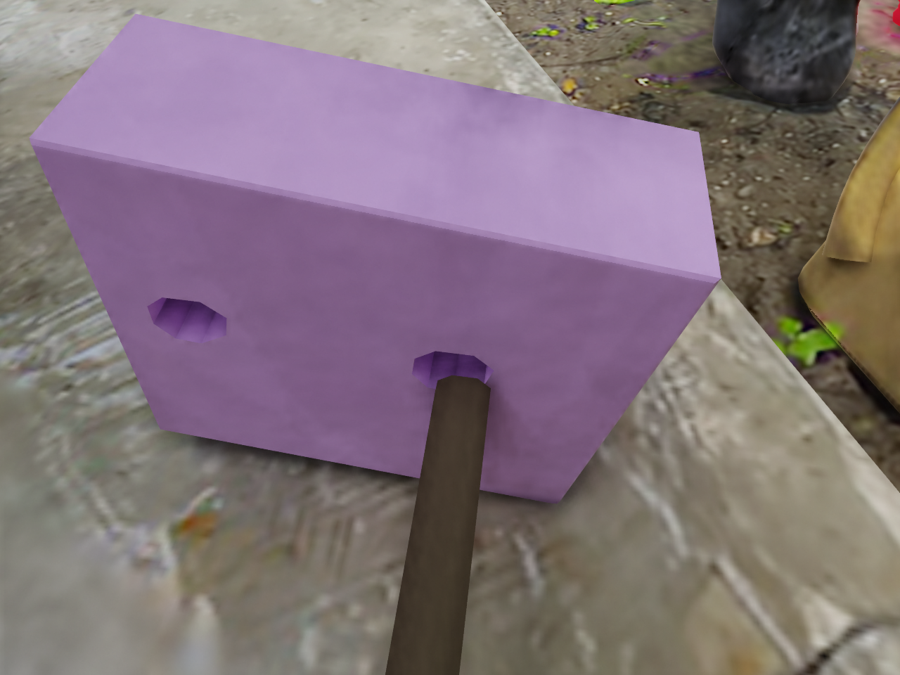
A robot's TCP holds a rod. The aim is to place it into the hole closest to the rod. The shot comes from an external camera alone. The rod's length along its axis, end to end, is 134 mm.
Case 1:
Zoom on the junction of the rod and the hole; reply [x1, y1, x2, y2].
[320, 300, 600, 580]
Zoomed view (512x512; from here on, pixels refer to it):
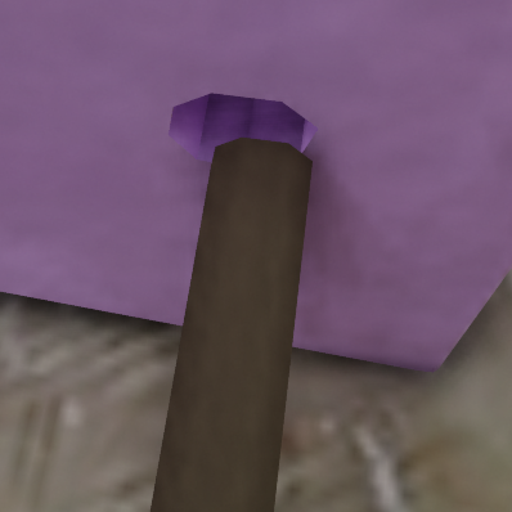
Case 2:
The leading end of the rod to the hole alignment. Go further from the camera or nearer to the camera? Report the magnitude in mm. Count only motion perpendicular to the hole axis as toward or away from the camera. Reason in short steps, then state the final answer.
Leading end at (261, 164), hole at (241, 132)
Gap along the axis ≈ 2.7 mm
Pushed straight in, it lands at (263, 144)
Its miss has a component of 8.7 px further from the camera
Scale that way ≈ 4.67 px/mm
Offset = 8.7 / 4.67 = 1.9 mm
Answer: 1.9 mm nearer
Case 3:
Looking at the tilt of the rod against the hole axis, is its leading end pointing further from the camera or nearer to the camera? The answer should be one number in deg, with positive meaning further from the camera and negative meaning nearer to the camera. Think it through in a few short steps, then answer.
If it were straight, the rod would be seen about 58° from end-on
It's seen about 53° from end-on
Its back end leans 58 - 53 = 5° nearer to the camera, so its leading end points further from the camera
Answer: +5
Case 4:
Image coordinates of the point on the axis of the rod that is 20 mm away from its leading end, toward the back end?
(239, 312)
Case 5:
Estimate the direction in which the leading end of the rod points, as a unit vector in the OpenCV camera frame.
[0.13, -0.74, 0.66]
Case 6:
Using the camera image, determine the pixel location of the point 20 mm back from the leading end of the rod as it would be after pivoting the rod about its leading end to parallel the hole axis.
(238, 319)
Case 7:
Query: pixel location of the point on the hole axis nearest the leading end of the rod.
(238, 151)
